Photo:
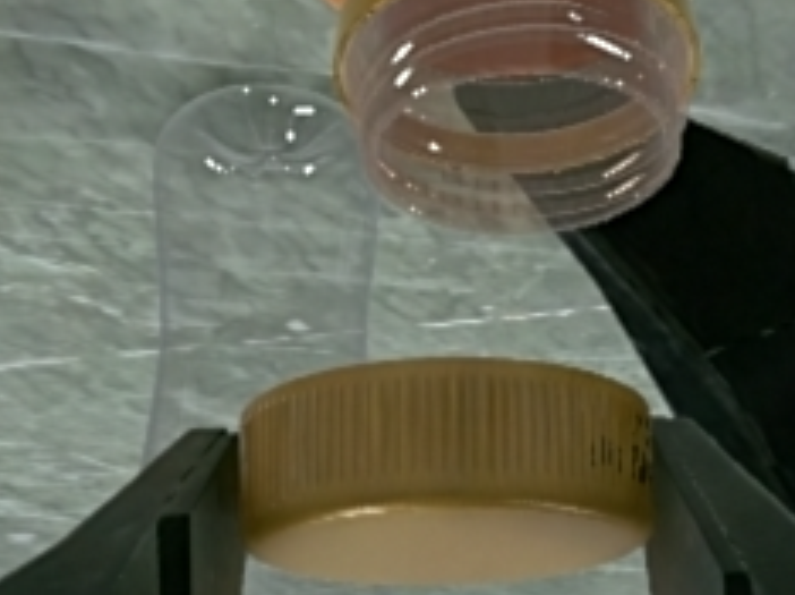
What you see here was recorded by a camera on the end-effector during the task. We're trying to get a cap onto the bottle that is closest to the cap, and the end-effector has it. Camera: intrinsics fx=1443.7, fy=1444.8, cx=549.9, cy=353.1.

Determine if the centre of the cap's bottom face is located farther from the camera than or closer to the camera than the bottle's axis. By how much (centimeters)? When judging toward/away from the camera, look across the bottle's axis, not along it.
0.0 cm

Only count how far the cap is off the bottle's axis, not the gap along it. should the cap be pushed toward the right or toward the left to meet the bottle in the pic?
toward the right

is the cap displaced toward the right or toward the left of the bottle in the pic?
toward the left

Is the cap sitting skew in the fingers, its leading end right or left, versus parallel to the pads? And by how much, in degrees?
0°

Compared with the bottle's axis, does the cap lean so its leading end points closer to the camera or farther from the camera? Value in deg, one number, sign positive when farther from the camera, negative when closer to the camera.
-5

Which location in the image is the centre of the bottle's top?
(521, 160)

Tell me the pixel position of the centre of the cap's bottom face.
(447, 422)

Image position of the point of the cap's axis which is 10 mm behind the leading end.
(449, 521)

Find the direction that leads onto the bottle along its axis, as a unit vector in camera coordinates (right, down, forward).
[-0.05, -0.91, 0.40]

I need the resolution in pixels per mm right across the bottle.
9.3

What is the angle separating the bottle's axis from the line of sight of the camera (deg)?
59

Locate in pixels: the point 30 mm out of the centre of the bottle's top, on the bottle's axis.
(536, 420)

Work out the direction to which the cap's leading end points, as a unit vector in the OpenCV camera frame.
[-0.04, -0.94, 0.33]

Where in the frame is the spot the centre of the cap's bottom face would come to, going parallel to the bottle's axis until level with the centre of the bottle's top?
(440, 164)
